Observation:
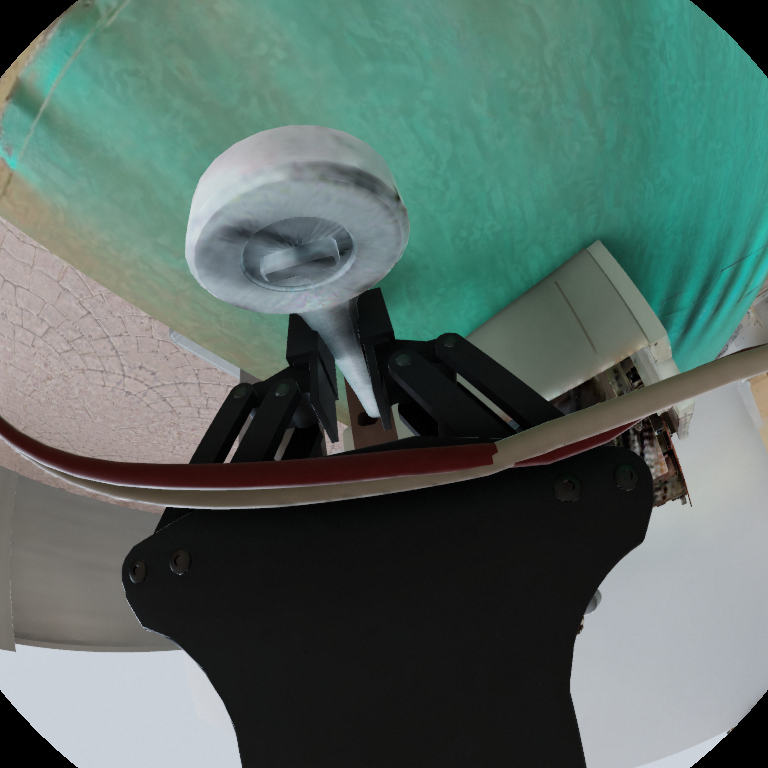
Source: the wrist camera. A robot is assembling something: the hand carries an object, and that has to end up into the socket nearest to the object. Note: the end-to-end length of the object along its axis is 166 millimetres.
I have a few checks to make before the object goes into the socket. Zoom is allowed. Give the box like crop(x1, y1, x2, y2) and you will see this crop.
crop(320, 350, 420, 450)
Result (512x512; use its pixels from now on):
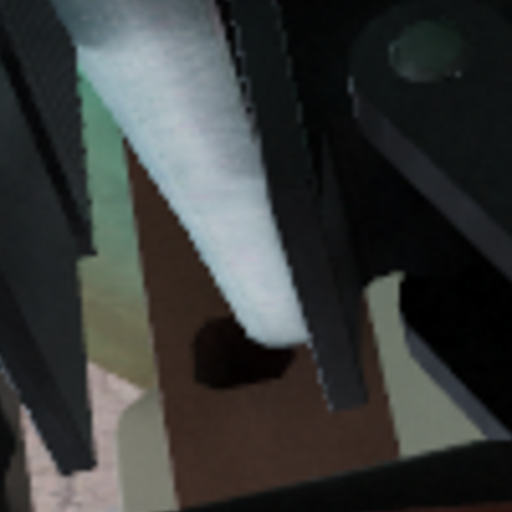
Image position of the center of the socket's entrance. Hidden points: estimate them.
(241, 349)
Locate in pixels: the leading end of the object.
(292, 315)
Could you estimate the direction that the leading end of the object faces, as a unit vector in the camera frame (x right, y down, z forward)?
[0.07, 0.27, 0.96]
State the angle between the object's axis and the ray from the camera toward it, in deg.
12°
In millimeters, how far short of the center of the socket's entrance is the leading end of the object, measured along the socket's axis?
3.6 mm
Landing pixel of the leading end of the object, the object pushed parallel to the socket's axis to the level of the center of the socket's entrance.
(296, 328)
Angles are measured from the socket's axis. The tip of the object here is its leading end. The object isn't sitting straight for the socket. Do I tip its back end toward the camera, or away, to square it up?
Away
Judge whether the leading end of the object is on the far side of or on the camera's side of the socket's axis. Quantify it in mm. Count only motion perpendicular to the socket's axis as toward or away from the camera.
far side, 0.3 mm
